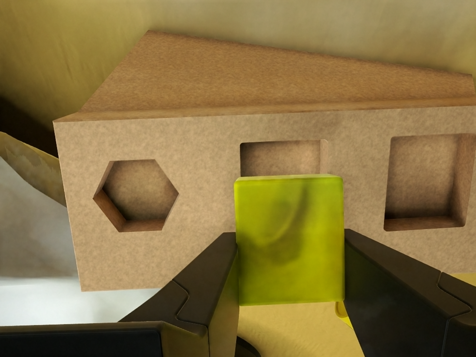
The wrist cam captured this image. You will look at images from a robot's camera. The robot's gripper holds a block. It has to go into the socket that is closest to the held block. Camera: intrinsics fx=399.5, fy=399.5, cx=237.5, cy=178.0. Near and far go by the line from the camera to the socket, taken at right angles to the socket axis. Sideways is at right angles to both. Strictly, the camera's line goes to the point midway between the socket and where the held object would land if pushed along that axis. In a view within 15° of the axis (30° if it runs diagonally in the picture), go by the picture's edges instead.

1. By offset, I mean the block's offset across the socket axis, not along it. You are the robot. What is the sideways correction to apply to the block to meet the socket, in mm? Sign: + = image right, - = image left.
+4.4 mm

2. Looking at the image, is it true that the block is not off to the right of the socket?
Yes

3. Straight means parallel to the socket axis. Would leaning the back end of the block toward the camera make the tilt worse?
Yes

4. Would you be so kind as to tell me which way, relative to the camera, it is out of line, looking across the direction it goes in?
Away from the camera

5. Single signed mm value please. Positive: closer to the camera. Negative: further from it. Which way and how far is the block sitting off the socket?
-4.4
